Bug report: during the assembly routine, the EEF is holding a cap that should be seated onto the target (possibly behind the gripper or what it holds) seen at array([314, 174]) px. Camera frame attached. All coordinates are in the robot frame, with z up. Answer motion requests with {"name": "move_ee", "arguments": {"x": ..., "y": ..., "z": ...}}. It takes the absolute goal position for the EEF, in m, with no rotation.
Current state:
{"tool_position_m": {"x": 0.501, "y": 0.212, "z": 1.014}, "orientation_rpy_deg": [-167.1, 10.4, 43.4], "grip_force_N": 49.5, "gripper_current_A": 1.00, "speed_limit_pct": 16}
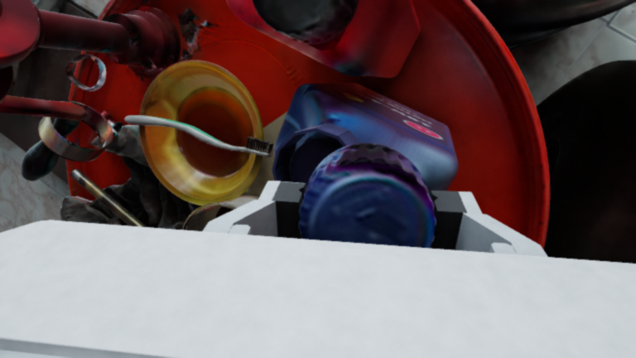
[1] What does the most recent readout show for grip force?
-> 49.5 N
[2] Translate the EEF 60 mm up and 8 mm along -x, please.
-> {"name": "move_ee", "arguments": {"x": 0.493, "y": 0.212, "z": 1.074}}
